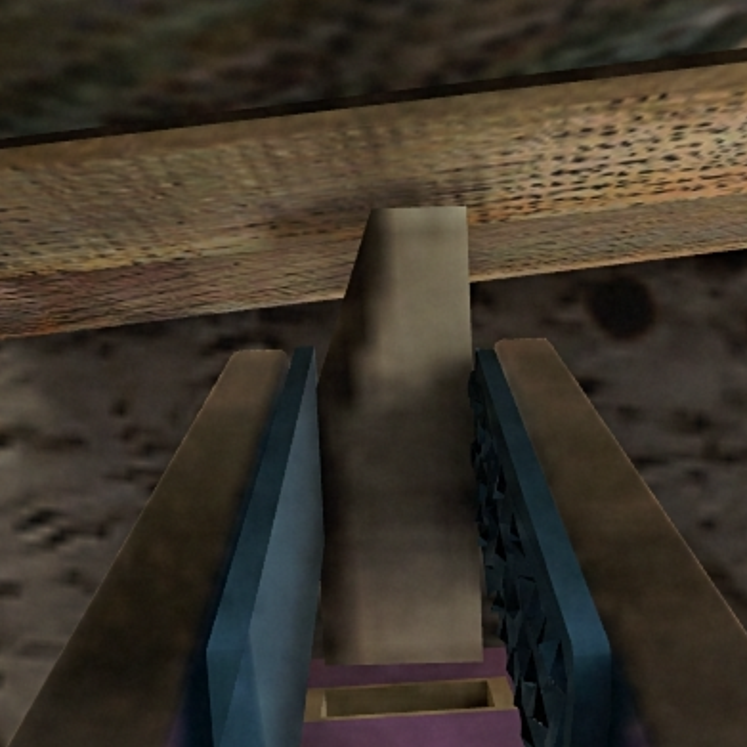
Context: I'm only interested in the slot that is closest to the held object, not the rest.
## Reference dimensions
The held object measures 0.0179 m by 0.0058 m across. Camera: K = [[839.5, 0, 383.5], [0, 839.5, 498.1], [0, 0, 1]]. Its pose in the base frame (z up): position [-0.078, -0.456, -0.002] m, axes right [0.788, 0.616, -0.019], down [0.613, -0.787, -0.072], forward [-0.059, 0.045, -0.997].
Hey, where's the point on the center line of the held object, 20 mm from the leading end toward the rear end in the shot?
[396, 485]

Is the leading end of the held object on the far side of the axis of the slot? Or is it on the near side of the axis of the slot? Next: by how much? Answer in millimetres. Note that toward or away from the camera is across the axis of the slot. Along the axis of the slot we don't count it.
0.7 mm to the far side

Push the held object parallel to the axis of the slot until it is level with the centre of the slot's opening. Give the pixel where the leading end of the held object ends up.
[406, 695]

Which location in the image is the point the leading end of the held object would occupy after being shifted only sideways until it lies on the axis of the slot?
[404, 657]

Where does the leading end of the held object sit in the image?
[403, 654]

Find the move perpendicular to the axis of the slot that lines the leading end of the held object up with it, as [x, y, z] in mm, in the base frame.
[0.1, -0.1, 0.7]

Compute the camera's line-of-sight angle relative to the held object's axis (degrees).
69

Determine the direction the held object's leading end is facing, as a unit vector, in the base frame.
[0.63, -0.74, -0.25]

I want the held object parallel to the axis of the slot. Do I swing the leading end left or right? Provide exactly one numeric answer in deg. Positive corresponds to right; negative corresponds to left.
1

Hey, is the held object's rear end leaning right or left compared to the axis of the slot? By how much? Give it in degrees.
1 degree right

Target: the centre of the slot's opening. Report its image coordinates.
[406, 698]

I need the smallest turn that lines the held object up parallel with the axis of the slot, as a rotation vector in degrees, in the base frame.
[0, 0, 1]

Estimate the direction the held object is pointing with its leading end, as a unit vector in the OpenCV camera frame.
[0.04, 0.98, 0.18]

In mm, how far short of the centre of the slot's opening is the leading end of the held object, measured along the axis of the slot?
5.1 mm

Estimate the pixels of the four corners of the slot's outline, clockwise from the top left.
[324, 690], [487, 680], [495, 706], [320, 717]

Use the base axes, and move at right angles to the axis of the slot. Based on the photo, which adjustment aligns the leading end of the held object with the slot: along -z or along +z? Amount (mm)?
0.7 mm +z

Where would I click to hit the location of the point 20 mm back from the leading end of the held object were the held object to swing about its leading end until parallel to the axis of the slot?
[392, 485]

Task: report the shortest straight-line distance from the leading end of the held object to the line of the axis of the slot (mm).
0.7
